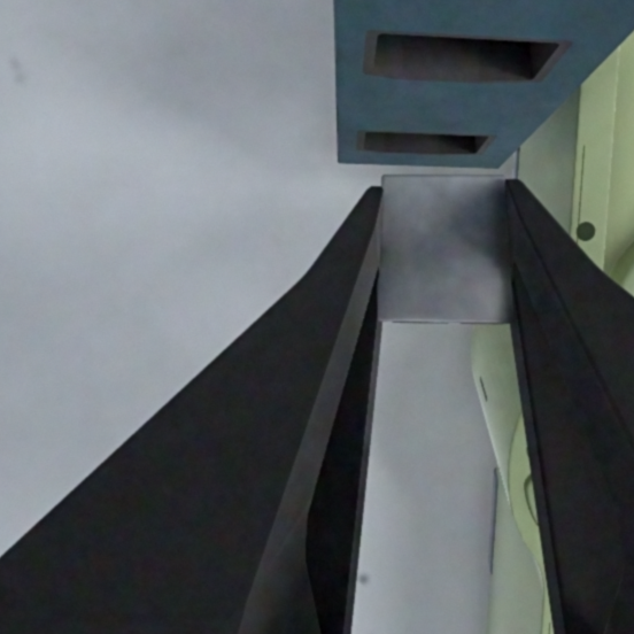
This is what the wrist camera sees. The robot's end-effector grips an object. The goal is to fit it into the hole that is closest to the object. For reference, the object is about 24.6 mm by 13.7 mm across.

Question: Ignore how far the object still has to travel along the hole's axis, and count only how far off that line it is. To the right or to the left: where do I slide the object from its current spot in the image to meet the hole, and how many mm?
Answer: To the left, 4 mm
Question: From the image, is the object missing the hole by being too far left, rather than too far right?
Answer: No
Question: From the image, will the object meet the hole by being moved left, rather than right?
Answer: Yes
